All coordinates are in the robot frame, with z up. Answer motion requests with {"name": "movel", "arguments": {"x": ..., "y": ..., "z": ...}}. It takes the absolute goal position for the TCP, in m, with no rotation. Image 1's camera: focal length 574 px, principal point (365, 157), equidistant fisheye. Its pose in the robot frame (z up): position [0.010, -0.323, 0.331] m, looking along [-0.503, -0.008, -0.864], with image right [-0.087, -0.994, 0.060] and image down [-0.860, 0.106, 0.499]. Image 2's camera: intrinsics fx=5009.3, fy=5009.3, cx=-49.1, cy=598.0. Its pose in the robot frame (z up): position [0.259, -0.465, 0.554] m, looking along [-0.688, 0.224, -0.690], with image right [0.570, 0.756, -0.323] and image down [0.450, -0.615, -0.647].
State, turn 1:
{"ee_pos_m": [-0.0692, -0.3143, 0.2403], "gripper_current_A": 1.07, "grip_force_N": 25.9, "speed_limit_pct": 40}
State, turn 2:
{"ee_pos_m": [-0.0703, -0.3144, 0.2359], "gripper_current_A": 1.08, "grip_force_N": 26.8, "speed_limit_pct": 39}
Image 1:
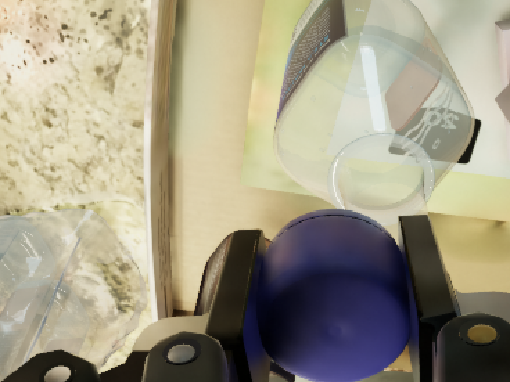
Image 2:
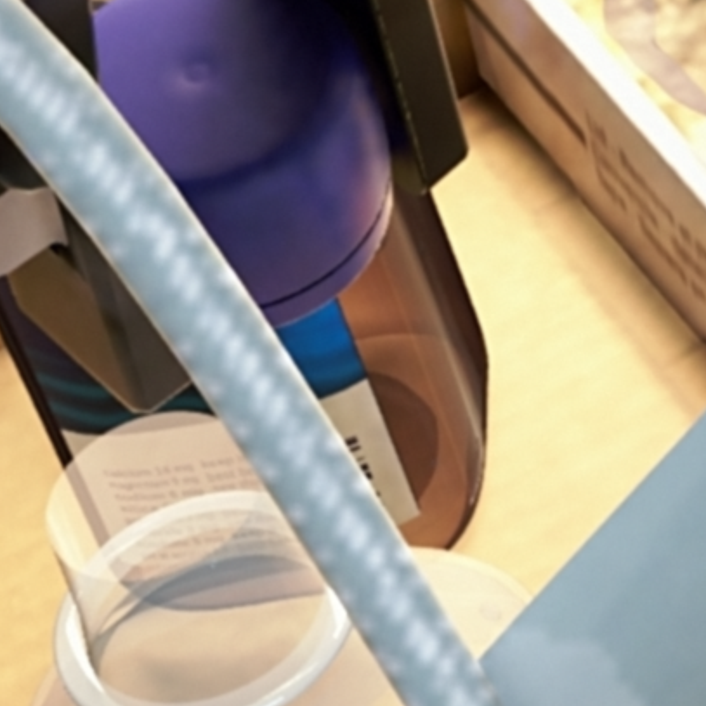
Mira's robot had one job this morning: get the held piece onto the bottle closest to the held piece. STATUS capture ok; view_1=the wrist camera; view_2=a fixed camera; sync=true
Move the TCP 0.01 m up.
{"name": "movel", "arguments": {"x": -0.0703, "y": -0.3144, "z": 0.2459}}
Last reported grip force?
26.8 N
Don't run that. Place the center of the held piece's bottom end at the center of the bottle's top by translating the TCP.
{"name": "movel", "arguments": {"x": -0.0859, "y": -0.3281, "z": 0.1985}}
